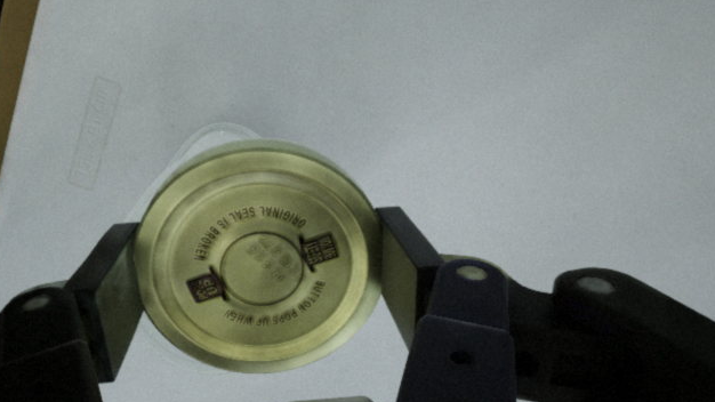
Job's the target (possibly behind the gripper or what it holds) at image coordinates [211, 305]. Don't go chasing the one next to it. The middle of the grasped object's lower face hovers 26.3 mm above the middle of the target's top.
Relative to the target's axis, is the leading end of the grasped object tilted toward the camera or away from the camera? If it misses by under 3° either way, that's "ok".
Toward

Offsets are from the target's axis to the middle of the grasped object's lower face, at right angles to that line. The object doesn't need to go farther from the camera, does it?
Yes, it does.

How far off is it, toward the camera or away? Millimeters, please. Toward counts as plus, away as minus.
+32.3 mm
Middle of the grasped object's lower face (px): [261, 253]
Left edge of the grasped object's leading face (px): [140, 244]
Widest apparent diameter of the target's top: 164 px
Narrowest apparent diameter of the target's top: 145 px
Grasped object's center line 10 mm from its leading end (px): [261, 271]
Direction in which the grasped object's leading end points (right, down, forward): [-0.05, -0.35, 0.94]
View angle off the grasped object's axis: 27°
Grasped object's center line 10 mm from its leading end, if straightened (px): [261, 268]
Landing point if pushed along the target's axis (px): [259, 221]
